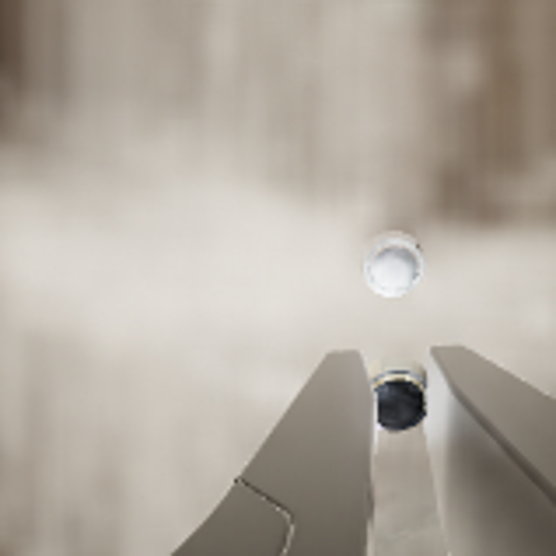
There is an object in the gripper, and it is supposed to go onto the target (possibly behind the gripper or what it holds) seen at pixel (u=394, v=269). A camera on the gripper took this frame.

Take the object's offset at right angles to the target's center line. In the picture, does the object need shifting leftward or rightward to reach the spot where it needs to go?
It needs shifting rightward.
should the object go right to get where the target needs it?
yes
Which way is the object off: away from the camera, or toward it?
away
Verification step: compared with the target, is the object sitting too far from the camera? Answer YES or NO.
YES
